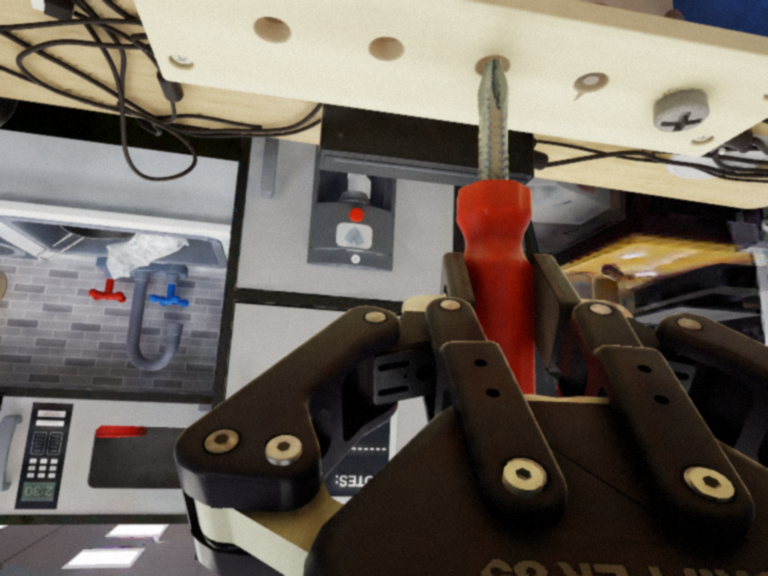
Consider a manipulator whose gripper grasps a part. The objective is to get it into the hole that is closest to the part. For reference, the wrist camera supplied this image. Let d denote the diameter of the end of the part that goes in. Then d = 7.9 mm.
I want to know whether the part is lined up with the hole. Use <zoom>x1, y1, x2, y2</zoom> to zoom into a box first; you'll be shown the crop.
<zoom>440, 0, 560, 120</zoom>
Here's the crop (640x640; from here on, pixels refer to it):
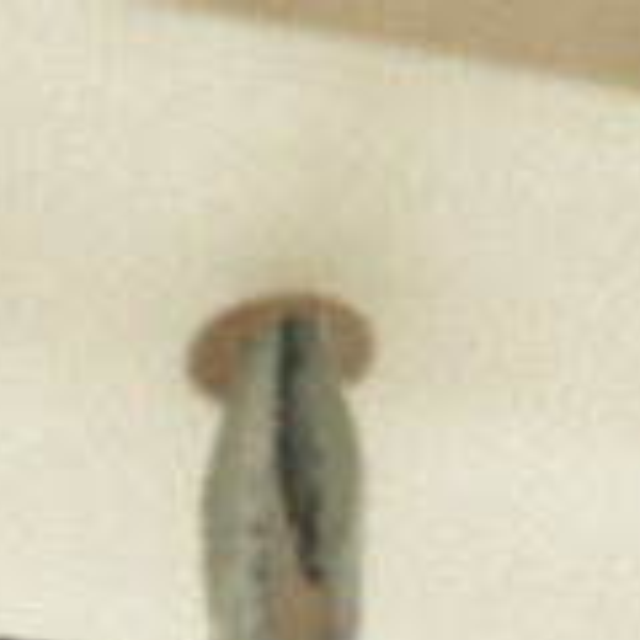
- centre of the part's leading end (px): (284, 327)
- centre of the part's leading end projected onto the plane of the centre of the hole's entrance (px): (284, 313)
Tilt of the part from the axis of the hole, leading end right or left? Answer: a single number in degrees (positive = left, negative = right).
0
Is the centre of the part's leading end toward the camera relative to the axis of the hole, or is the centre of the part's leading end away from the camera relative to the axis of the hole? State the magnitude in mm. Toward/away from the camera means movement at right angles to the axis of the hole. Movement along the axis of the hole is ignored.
toward, 5 mm
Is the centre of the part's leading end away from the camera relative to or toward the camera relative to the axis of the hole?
toward
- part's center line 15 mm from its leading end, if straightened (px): (284, 524)
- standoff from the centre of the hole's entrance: 1 mm
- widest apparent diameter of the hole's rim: 178 px
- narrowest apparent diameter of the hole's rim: 108 px
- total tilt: 1°
